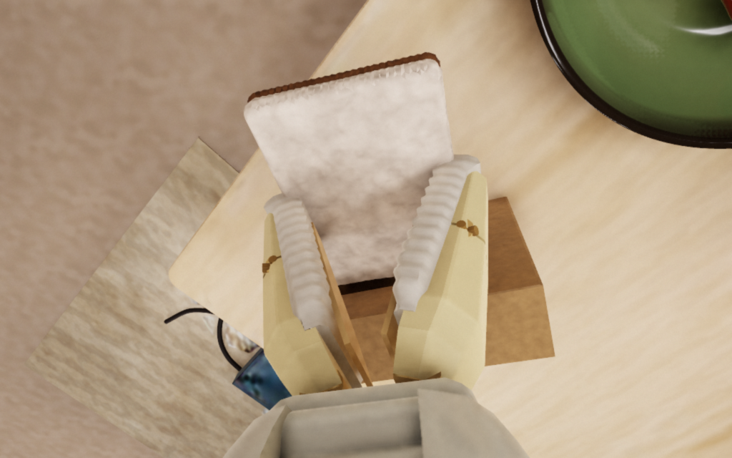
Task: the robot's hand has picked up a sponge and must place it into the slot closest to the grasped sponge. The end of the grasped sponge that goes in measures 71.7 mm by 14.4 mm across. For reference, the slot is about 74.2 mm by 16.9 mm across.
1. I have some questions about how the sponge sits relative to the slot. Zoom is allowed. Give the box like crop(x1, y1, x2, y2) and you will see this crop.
crop(200, 0, 590, 390)
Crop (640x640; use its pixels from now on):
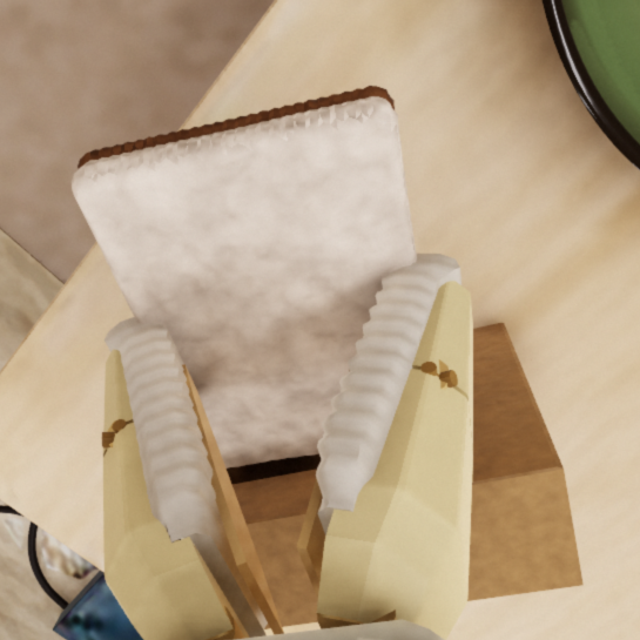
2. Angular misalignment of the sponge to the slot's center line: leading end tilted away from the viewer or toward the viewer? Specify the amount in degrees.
Away, 21 degrees
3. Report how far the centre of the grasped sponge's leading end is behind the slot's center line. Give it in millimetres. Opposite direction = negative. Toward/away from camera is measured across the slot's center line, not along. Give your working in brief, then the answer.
Leading end at (321, 441), slot at (326, 452)
Gap along the axis ≈ 4.3 mm
Pushed straight in, it lands at (325, 452)
Its miss has a component of 0.3 px away from the viewer
Scale that way ≈ 1.6 px/mm
Offset = 0.3 / 1.6 = 0.2 mm
=> 0.2
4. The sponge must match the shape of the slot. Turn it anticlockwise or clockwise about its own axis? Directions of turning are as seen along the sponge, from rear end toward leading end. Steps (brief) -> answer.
Across its leading end, its midline runs from (216, 457) to (433, 423)
Matched to the slot, that would run from (216, 455) to (433, 425)
So it's rolled about 2° anticlockwise
=> Clockwise
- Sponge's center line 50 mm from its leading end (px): (284, 322)
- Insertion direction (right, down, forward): [0.29, 0.87, 0.39]
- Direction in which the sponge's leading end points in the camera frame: [0.24, 0.68, 0.69]
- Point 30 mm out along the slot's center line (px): (299, 367)
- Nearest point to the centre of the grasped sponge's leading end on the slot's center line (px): (322, 440)
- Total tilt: 21 degrees
